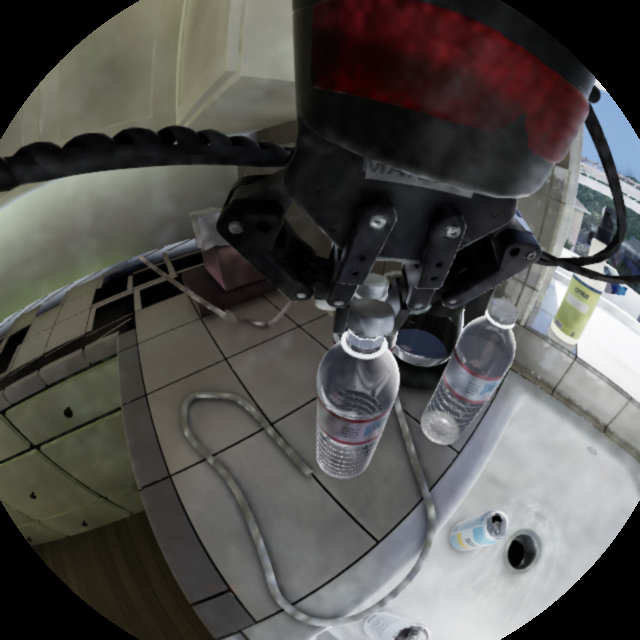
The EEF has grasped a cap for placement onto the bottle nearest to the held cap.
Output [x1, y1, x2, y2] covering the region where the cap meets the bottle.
[320, 280, 420, 380]
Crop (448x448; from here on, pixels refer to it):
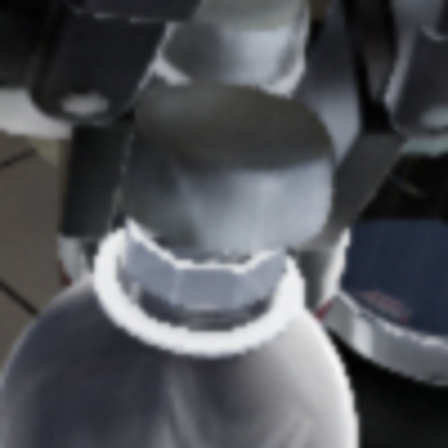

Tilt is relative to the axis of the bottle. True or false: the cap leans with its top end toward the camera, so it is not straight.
False

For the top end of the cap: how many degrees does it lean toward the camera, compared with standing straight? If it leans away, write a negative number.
-8°

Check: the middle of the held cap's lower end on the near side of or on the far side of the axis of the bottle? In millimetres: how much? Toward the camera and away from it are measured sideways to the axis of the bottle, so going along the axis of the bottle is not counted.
Near side, 5.8 mm

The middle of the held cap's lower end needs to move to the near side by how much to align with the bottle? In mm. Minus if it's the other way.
-5.8

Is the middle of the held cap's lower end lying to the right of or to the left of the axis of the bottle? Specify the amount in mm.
Right, 1.1 mm
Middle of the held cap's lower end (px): (218, 197)
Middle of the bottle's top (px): (207, 218)
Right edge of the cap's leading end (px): (327, 213)
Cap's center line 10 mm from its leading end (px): (228, 130)
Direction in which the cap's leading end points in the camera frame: [-0.04, 0.88, 0.46]

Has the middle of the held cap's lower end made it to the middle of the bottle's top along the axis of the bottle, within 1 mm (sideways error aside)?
No
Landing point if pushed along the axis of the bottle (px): (211, 244)
